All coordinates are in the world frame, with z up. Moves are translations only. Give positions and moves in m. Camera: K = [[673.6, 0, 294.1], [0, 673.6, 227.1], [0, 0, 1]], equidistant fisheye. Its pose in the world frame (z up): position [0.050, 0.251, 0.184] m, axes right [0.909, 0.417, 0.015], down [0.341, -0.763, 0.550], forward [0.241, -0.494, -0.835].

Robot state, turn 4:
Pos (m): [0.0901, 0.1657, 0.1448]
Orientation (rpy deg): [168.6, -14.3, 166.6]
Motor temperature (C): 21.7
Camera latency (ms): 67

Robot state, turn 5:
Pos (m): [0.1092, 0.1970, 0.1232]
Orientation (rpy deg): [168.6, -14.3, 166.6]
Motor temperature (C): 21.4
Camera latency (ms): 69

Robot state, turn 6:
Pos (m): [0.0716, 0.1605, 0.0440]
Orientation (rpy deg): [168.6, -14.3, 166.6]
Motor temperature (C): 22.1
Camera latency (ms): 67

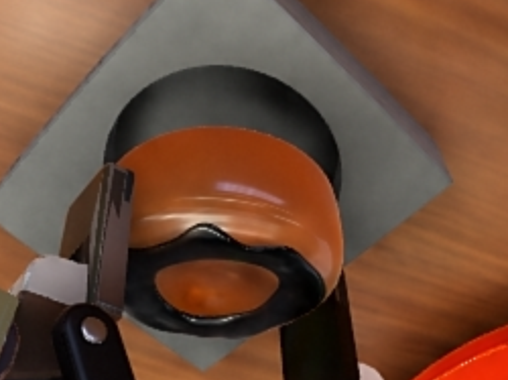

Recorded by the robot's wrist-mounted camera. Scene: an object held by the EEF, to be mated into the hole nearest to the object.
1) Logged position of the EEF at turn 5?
[0.1092, 0.1970, 0.1232]

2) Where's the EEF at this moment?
[0.0716, 0.1605, 0.0440]

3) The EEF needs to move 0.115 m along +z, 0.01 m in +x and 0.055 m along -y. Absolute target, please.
[0.0816, 0.1055, 0.1590]

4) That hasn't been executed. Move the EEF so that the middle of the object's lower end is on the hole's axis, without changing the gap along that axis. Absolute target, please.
[0.0715, 0.1604, 0.0440]
